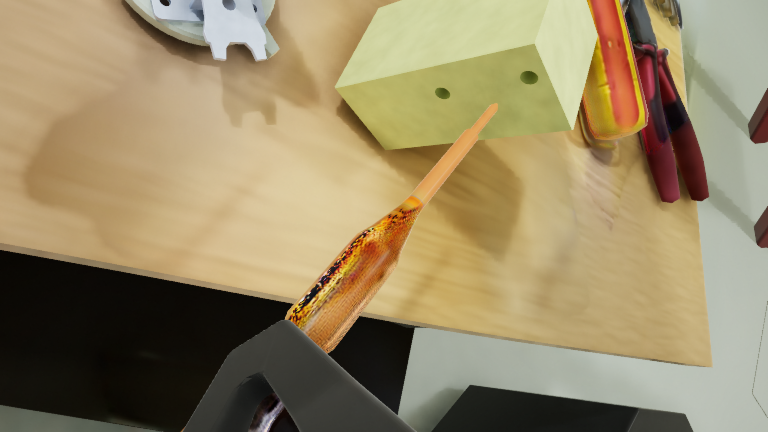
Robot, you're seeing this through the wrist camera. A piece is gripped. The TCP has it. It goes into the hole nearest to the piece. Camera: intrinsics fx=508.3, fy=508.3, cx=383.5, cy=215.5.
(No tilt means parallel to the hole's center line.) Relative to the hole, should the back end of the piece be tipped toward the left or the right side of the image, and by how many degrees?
Toward the right side, 14.6 degrees
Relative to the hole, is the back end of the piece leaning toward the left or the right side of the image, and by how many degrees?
Toward the left side, 14.6 degrees
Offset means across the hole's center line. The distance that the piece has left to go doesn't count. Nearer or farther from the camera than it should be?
farther
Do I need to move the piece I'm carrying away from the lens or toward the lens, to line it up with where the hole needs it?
I need to move it toward the lens.
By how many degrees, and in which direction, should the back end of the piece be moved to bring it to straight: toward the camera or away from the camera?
4.8°, away from the camera
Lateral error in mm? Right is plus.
-6.4 mm
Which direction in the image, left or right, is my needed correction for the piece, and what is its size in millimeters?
Right, 6.4 mm
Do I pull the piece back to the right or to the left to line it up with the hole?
right
